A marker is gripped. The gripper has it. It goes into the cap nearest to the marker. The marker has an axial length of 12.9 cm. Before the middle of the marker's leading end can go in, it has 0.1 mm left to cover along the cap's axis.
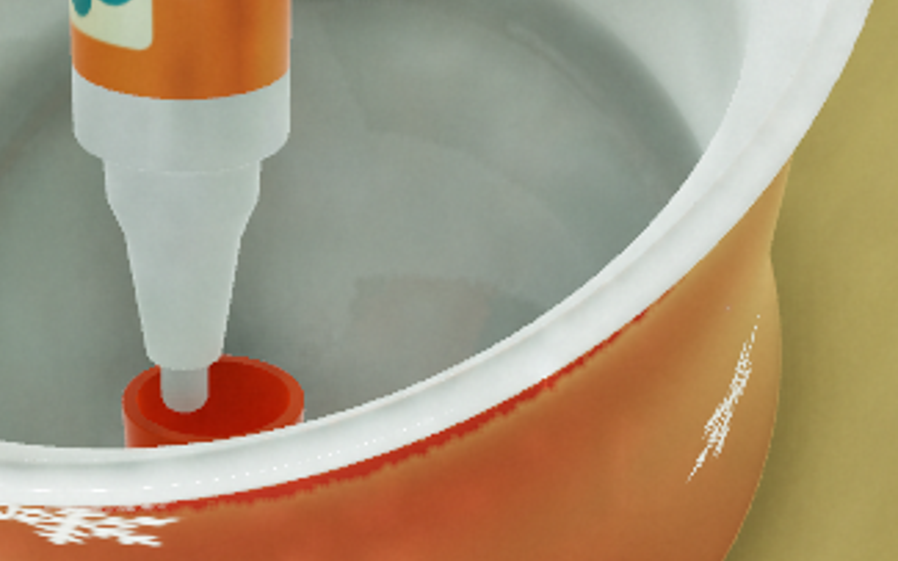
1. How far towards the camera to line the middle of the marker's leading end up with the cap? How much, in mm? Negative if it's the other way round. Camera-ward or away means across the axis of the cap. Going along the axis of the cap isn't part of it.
-1.5
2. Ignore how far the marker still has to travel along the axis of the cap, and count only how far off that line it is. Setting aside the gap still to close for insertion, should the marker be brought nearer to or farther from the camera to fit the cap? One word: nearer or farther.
farther
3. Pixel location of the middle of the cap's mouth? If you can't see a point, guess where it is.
x=213, y=397
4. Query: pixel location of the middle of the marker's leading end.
x=184, y=406
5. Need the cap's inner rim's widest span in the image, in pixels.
153
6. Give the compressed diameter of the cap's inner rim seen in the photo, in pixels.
74
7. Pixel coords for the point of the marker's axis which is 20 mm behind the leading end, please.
x=182, y=185
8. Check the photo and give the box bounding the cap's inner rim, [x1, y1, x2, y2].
[137, 361, 290, 436]
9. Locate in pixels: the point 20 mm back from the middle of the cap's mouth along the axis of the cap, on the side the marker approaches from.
x=213, y=178
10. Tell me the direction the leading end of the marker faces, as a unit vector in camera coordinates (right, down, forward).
[-0.06, 0.89, 0.46]
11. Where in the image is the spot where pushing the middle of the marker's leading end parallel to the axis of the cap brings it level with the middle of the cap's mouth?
x=184, y=407
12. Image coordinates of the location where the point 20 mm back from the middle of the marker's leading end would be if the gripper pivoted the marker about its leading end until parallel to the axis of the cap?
x=182, y=185
